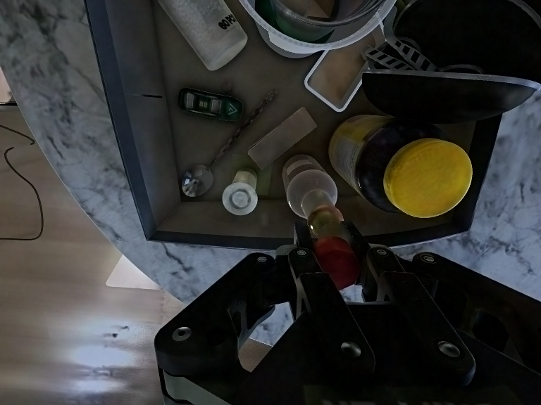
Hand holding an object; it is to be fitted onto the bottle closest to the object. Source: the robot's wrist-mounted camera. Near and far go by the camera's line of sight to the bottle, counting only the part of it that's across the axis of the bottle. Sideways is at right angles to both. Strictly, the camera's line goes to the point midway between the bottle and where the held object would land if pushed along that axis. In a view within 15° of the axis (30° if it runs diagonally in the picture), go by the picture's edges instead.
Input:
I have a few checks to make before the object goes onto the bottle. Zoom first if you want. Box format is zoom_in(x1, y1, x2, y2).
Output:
zoom_in(260, 170, 370, 280)
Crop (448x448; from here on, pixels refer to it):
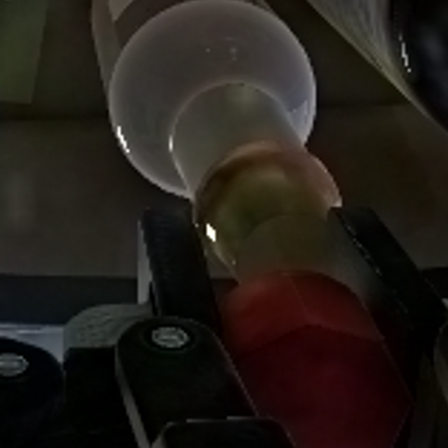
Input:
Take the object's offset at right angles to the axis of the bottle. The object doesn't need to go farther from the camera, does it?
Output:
Yes, it does.
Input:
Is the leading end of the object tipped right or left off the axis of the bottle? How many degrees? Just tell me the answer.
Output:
0°
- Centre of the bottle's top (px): [291, 263]
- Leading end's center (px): [286, 349]
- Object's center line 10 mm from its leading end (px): [304, 390]
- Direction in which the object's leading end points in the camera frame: [-0.01, -0.32, 0.95]
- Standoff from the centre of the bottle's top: 34.4 mm
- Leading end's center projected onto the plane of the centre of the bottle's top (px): [240, 238]
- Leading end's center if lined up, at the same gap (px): [347, 378]
